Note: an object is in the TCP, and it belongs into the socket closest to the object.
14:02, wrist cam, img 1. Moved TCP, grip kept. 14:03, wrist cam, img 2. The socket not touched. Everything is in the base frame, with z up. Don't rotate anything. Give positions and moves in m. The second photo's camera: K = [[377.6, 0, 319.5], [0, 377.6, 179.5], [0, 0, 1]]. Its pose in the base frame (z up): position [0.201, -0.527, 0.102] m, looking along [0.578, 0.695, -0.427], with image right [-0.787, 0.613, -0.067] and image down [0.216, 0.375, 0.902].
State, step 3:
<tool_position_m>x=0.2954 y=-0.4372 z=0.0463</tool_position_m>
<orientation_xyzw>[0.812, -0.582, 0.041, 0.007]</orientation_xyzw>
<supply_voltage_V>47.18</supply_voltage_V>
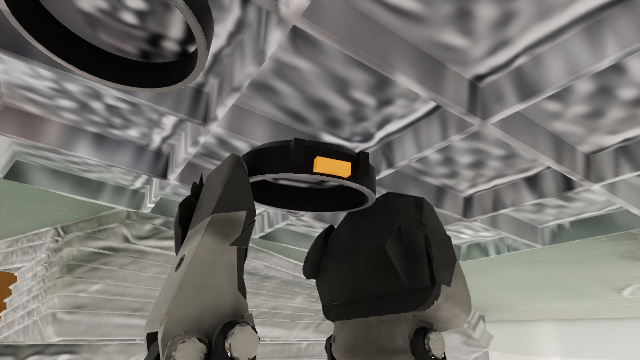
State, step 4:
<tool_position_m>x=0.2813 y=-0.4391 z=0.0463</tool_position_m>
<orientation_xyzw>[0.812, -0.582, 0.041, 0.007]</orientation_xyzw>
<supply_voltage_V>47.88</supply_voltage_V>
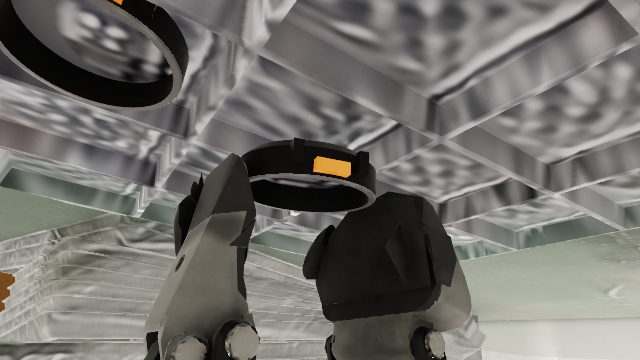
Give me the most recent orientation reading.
[0.812, -0.582, 0.041, 0.007]

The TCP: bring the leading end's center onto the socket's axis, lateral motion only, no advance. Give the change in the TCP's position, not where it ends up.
x=-0.0002 y=-0.0002 z=0.0000

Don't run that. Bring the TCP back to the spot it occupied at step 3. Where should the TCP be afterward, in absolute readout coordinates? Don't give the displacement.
x=0.2954 y=-0.4372 z=0.0463

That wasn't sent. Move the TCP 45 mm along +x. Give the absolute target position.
x=0.3263 y=-0.4391 z=0.0463
